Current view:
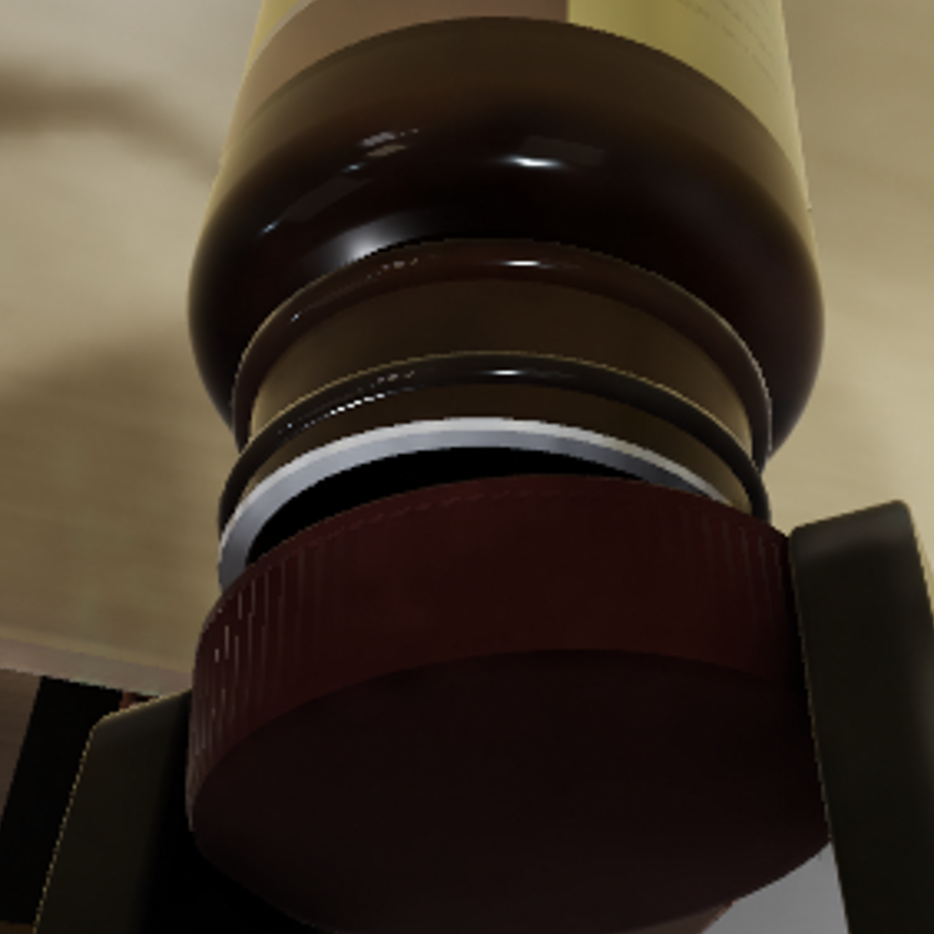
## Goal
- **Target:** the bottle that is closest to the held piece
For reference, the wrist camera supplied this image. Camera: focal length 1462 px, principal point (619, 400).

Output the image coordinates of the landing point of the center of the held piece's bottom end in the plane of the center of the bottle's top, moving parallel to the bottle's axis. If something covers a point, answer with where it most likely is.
(527, 628)
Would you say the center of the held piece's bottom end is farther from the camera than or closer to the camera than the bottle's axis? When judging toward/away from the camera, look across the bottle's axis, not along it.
Farther
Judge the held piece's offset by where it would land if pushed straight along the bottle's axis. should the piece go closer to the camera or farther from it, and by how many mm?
closer to the camera, 2.8 mm
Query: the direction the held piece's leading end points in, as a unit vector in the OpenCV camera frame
[-0.09, -0.76, 0.65]
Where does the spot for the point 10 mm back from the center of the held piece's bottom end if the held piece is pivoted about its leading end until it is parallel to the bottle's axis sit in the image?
(520, 814)
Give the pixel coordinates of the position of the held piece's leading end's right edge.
(837, 657)
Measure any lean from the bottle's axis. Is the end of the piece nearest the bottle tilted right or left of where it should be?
left
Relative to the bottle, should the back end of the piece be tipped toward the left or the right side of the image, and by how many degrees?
Toward the left side, 5 degrees
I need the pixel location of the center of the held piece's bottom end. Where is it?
(526, 668)
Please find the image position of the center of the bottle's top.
(495, 603)
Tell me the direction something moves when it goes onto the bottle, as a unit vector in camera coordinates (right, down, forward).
[-0.01, -0.75, 0.66]
